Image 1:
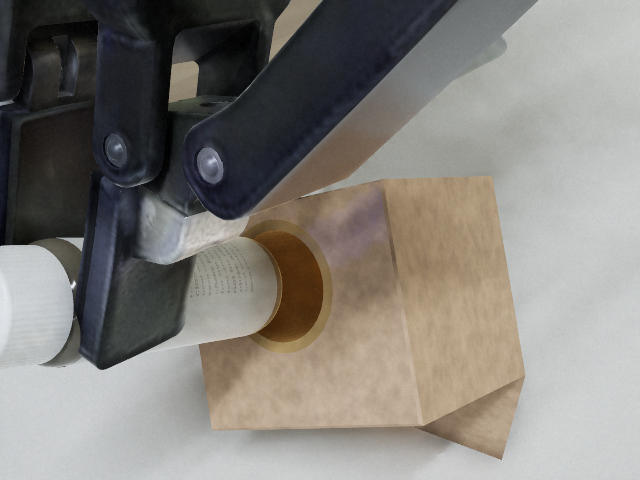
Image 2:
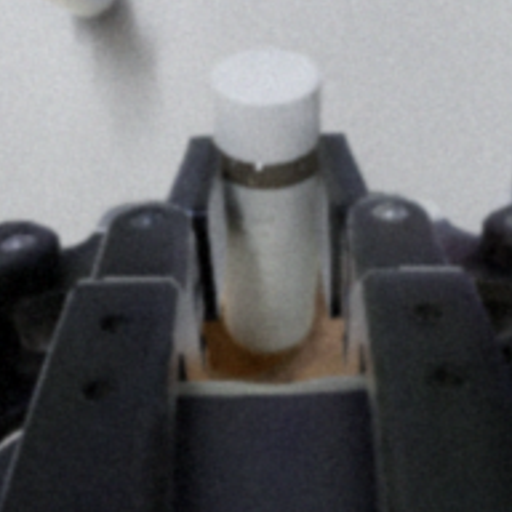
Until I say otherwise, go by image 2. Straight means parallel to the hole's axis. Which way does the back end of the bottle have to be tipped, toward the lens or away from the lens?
Away from the lens
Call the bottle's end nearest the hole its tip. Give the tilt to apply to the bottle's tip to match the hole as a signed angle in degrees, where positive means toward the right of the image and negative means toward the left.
-2°
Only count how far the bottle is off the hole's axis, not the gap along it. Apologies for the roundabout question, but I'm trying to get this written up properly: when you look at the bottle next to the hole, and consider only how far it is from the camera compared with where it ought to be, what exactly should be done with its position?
Move it closer to the camera
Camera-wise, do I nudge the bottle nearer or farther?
nearer
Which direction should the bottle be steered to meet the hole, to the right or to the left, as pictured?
It should be steered to the left.
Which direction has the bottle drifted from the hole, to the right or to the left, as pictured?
It has drifted to the right.
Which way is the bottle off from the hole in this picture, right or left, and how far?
Right, 7.5 mm
